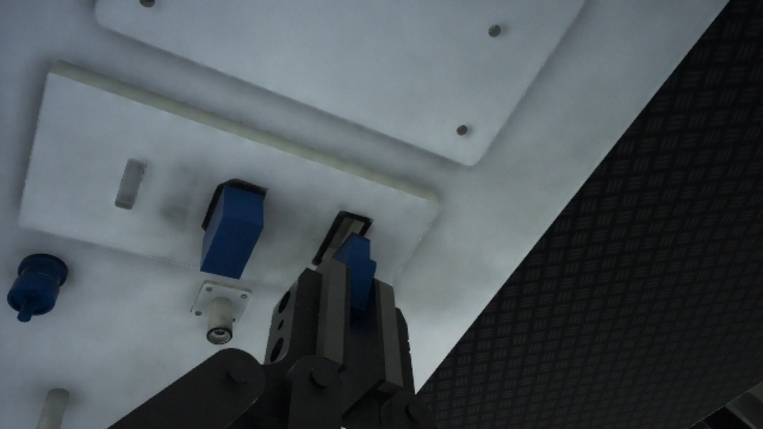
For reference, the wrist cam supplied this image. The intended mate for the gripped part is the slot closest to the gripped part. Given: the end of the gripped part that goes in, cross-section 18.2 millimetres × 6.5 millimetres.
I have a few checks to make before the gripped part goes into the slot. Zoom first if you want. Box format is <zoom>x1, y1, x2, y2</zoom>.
<zoom>280, 190, 400, 310</zoom>
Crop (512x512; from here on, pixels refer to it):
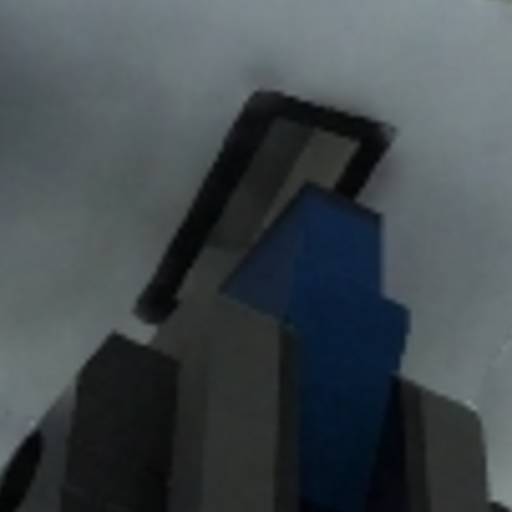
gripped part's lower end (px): (280, 275)
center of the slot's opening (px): (266, 224)
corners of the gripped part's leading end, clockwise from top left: (307, 178), (383, 215), (254, 365), (181, 332)
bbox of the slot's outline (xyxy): [170, 116, 365, 326]
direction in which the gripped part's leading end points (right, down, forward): [-0.02, -0.62, 0.78]
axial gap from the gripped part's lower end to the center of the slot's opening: 7.8 mm
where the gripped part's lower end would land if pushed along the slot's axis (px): (266, 209)

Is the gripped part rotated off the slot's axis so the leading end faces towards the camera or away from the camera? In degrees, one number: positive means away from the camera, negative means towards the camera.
0

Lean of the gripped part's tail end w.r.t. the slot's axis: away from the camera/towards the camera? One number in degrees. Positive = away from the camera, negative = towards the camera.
0

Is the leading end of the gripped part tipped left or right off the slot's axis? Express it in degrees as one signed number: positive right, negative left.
+10

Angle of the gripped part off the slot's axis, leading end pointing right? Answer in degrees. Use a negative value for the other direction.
+10

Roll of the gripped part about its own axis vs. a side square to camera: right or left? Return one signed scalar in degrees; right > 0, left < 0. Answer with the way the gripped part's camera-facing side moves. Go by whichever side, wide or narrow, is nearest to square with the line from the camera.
+29

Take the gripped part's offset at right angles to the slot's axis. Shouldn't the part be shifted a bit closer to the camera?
No

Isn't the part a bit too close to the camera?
Yes

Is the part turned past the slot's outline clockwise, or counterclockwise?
clockwise

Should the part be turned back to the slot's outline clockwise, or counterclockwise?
counterclockwise
